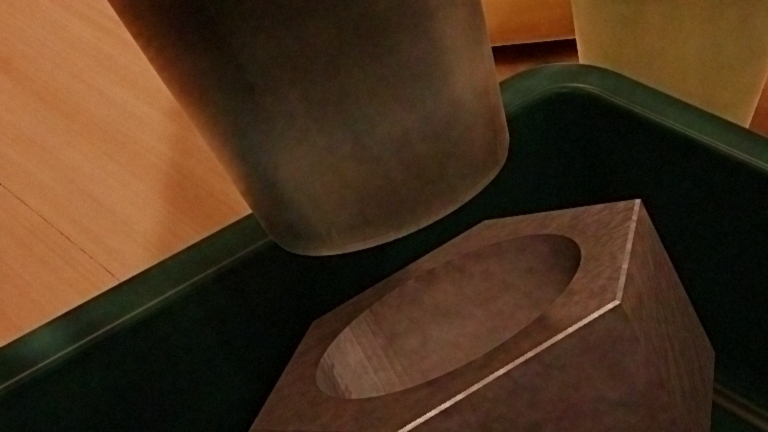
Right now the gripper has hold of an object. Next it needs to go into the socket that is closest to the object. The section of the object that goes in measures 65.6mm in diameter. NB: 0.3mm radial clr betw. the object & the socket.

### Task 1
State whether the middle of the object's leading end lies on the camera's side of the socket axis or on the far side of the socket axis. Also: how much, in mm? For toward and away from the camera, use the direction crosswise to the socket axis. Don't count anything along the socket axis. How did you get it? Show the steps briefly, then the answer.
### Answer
Leading end at (391, 191), socket at (446, 312)
Gap along the axis ≈ 31.3 mm
Pushed straight in, it lands at (455, 311)
Its miss has a component of 3.7 px towards the camera
Scale that way ≈ 1.53 px/mm
Offset = 3.7 / 1.53 = 2.4 mm
Answer: 2.4 mm to the camera's side
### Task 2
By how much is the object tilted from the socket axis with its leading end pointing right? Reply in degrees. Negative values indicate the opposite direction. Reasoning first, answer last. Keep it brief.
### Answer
Leading end at (391, 191)
30 mm back along its center line: (339, 69)
If it were straight, that would be at (326, 70)
The difference has a component of 11.8 px right
At about 4.75 px/mm, that's 11.8 / 4.75 = 2.5 mm
Its tail end leans asin(2.5 / 30) = 5° that way, so its leading end points left
Answer: -5
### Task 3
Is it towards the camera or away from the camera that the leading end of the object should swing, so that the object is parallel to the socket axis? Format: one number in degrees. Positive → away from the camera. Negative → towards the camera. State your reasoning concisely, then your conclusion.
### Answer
Leading end at (391, 191)
30 mm back along its center line: (339, 69)
If it were straight, that would be at (326, 70)
The difference has a component of 3.0 px towards the camera
At about 0.78 px/mm, that's 3.0 / 0.78 = 3.8 mm
Its tail end leans asin(3.8 / 30) = 7° that way, so its leading end points away from the camera
Answer: -7
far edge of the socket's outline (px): (424, 271)
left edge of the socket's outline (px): (316, 382)
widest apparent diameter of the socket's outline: 296 px
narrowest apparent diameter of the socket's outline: 99 px
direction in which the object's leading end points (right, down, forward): [0.37, 0.85, 0.39]
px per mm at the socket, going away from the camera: 1.5
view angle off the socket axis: 70°
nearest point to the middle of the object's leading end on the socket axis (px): (382, 193)
